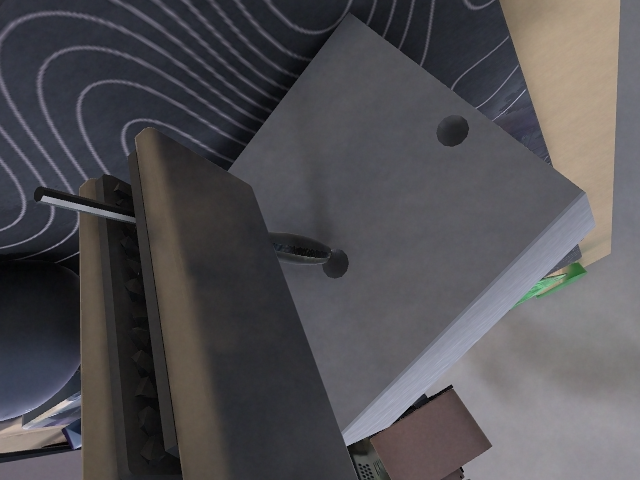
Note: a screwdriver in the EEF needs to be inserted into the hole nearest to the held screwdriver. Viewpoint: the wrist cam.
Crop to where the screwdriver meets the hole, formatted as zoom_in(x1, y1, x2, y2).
zoom_in(270, 190, 390, 310)
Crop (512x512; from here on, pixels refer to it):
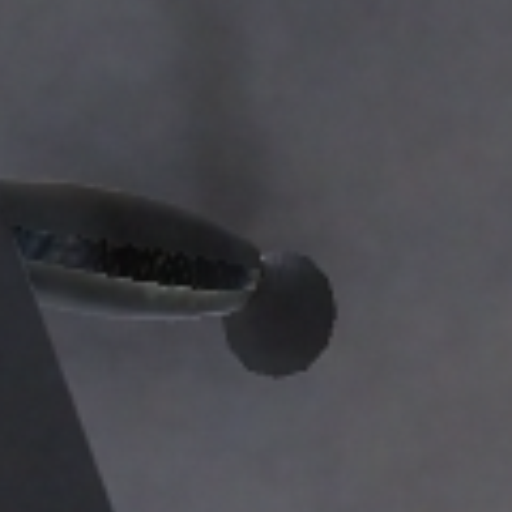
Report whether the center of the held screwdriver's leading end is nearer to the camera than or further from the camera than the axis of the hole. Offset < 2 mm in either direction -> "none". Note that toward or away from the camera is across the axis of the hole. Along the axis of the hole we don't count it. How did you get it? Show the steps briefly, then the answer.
Leading end at [228, 272], hole at [278, 313]
Gap along the axis ≈ 1.8 mm
Pushed straight in, it lands at [243, 276]
Its miss has a component of 42.1 px further from the camera
Scale that way ≈ 14.21 px/mm
Offset = 42.1 / 14.21 = 3.0 mm
Final answer: further
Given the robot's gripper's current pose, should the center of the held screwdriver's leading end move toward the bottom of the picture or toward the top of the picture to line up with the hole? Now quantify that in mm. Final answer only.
down, 1.8 mm
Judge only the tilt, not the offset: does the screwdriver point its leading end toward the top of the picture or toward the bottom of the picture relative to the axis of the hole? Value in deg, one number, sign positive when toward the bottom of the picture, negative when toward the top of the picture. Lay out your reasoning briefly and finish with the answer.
Leading end at [228, 272]
20 mm back along its center line: [46, 238]
If it were straight, that would be at [45, 233]
The difference has a component of 4.7 px toward the bottom of the picture
At about 18.71 px/mm, that's 4.7 / 18.71 = 0.3 mm
Its back end leans asin(0.3 / 20) = 1° that way, so its leading end points toward the top of the picture
Final answer: -1
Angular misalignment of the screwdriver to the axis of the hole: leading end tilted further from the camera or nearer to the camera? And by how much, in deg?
0°
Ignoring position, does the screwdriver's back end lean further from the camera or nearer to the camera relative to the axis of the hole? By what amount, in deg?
0°
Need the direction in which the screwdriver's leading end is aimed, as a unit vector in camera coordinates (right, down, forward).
[0.49, 0.11, 0.86]
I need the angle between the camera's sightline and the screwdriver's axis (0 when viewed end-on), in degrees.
30°
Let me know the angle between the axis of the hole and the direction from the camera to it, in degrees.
29°
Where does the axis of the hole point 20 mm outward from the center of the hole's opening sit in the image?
[102, 280]
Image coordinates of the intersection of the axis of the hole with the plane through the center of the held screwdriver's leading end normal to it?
[264, 311]
